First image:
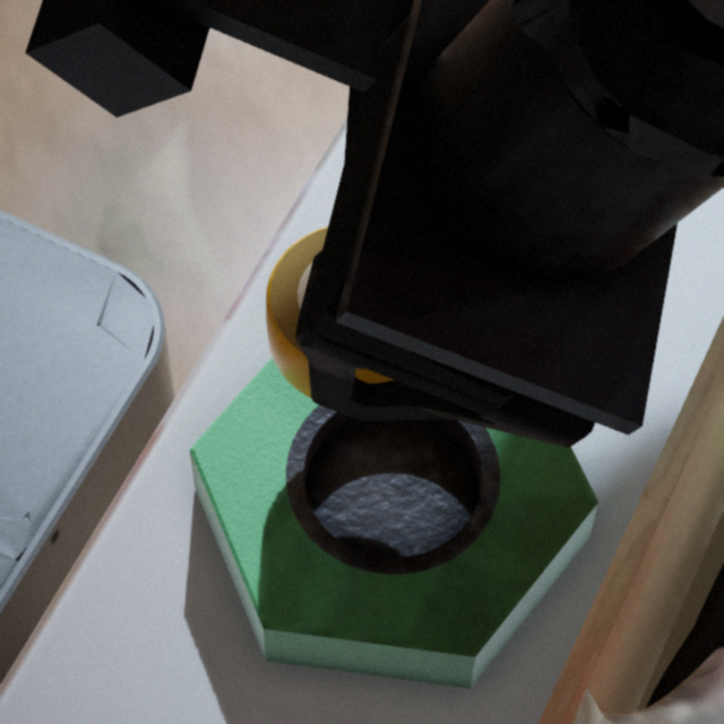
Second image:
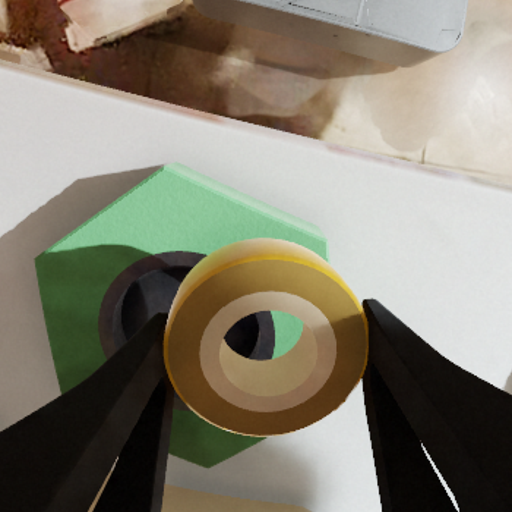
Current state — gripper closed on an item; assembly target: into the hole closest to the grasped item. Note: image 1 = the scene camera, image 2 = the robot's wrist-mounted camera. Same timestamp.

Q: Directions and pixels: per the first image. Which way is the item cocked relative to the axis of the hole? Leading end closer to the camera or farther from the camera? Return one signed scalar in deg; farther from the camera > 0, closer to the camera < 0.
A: -3
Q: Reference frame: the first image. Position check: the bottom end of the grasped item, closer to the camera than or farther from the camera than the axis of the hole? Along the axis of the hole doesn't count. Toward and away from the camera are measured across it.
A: Farther
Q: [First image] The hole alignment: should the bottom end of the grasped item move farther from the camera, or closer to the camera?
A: Closer
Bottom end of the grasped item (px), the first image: [355, 334]
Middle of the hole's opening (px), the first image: [393, 474]
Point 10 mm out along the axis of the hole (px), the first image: [394, 457]
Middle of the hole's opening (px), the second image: [184, 336]
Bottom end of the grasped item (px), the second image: [262, 323]
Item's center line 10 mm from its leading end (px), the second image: [265, 339]
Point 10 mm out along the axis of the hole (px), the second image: [180, 349]
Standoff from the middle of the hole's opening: 2.7 cm
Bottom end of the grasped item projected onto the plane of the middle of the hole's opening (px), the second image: [260, 290]
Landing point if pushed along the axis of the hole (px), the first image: [354, 383]
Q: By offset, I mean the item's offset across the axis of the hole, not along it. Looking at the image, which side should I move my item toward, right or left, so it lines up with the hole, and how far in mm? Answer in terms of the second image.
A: Left, 20 mm
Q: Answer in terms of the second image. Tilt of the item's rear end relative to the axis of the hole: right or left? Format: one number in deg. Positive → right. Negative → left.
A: 3
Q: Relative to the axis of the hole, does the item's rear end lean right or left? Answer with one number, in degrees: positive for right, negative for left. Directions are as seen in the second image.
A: 3
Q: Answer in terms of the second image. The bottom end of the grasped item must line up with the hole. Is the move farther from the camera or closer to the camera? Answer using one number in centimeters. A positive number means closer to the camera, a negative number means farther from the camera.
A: -1.9
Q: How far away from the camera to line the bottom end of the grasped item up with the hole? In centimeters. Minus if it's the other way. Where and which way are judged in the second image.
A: 1.9
